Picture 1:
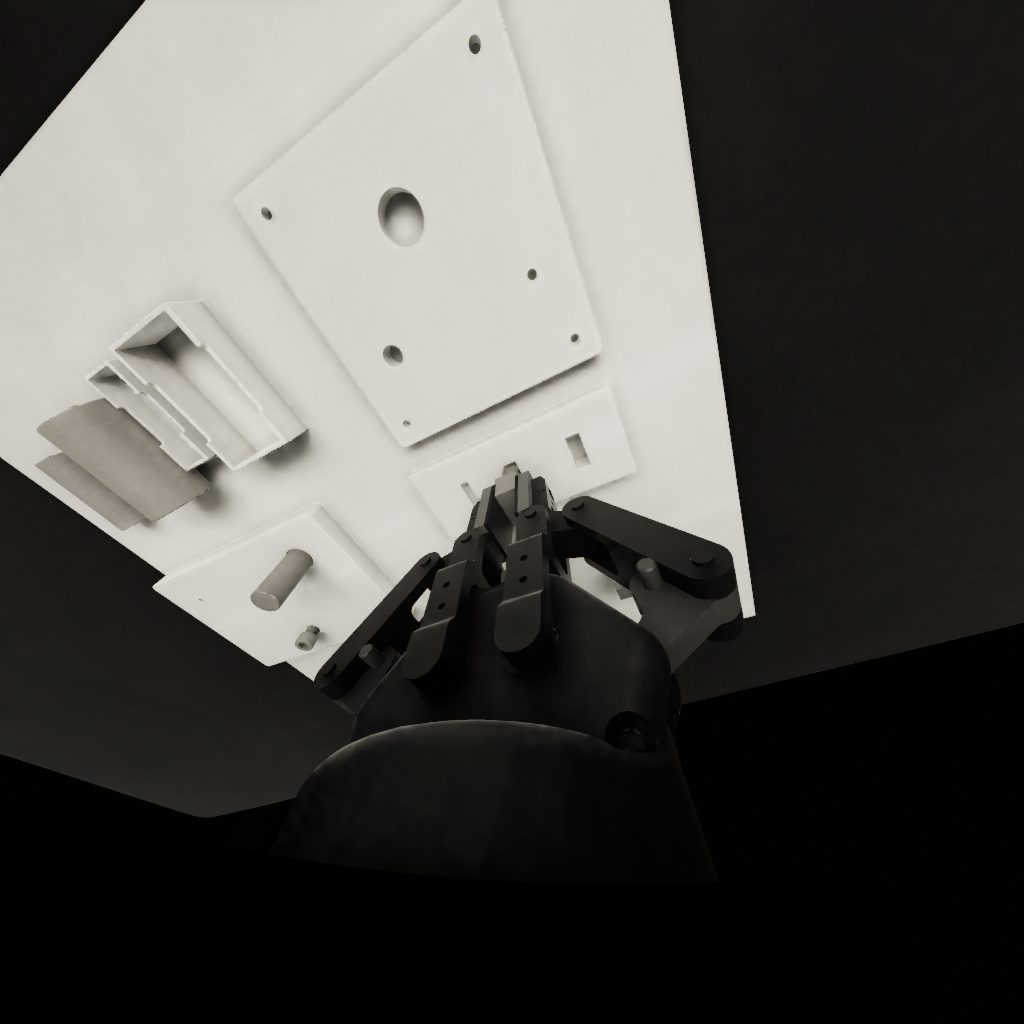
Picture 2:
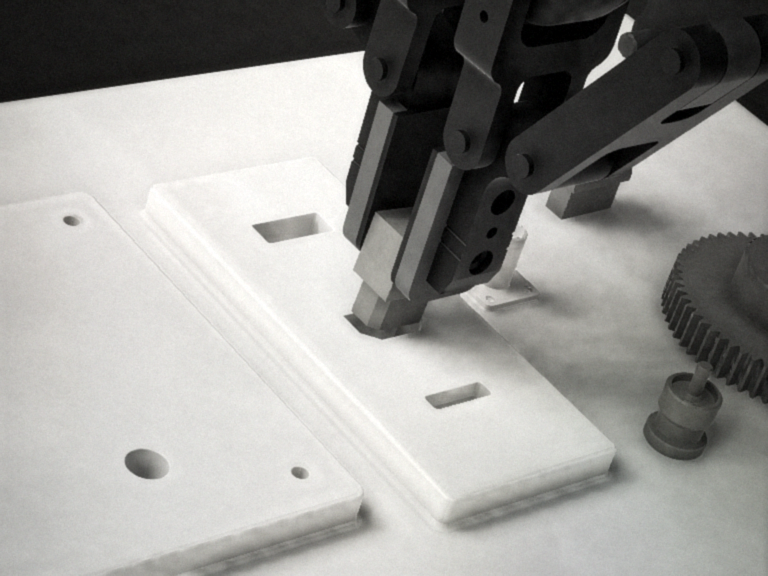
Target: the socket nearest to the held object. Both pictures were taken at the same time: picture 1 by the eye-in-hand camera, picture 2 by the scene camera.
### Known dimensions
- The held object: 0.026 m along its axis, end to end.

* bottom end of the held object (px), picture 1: (514, 479)
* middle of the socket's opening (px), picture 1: (514, 478)
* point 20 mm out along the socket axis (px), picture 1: (513, 497)
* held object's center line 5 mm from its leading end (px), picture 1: (514, 484)
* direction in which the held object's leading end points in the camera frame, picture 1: [0.00, -0.61, 0.79]
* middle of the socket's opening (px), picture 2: (388, 320)
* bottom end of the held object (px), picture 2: (388, 315)
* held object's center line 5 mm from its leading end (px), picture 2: (395, 298)
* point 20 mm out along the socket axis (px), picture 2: (412, 249)
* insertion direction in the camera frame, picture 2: [-0.26, 0.79, 0.55]
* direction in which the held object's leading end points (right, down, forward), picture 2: [-0.33, 0.80, 0.50]
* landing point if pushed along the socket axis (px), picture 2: (387, 320)
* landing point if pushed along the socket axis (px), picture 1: (514, 478)
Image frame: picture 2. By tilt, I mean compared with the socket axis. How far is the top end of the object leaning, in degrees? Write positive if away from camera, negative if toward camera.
+3.1°
